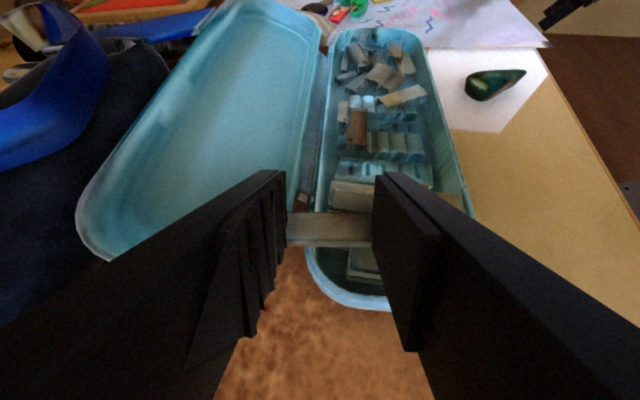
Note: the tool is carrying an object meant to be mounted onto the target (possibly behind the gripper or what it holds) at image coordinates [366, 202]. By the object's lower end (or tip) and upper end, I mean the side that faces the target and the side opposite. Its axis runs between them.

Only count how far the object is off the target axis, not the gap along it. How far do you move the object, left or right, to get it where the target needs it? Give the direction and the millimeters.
13.5 mm right
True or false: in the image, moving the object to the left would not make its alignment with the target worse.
False
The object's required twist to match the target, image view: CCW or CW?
CW
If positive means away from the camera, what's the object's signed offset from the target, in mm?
-21.0 mm
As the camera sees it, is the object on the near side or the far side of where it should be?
the near side
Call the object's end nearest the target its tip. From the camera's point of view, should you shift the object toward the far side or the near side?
The far side
